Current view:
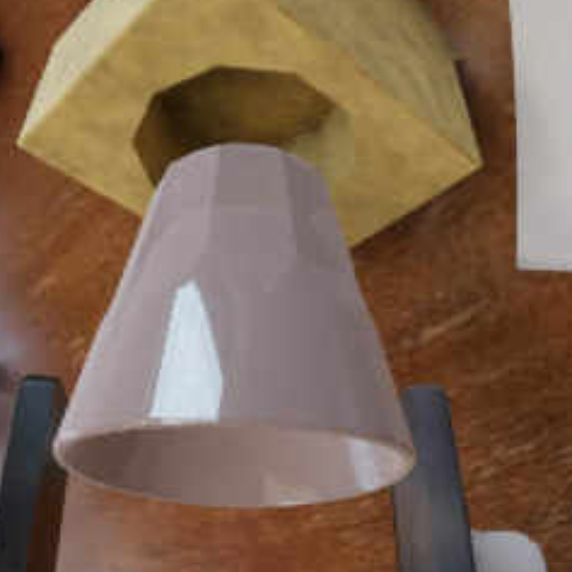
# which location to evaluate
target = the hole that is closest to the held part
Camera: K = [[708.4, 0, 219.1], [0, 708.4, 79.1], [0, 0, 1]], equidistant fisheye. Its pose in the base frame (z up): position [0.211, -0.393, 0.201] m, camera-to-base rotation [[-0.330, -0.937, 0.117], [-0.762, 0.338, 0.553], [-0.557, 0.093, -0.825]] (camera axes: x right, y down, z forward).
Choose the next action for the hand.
Tilt the held part's tail end 5° closer to the camera, pivoting on its leading end. Move the held part 2 mm closer to the camera. Then push it straight in.
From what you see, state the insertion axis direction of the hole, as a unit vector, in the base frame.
[0.67, 0.16, -0.72]
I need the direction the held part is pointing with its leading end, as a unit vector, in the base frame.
[0.73, 0.12, -0.67]
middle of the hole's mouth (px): (244, 152)
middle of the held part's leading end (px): (242, 196)
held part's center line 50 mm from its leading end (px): (235, 435)
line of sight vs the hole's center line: 46°
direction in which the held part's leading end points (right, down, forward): [0.04, -0.70, 0.71]
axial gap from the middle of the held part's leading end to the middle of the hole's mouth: 10 mm
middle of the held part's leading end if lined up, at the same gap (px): (242, 189)
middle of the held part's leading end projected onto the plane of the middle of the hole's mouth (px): (244, 159)
